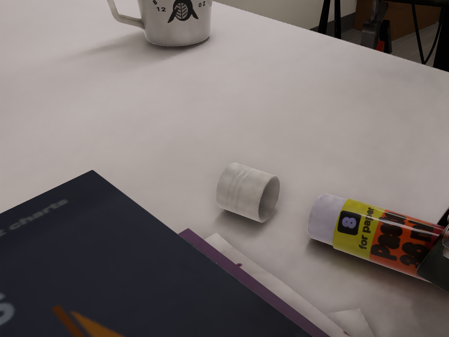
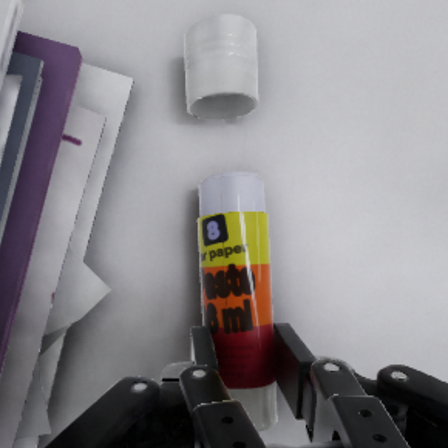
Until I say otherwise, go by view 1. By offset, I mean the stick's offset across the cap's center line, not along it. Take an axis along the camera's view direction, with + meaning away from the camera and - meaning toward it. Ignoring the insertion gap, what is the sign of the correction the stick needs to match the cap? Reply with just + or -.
-
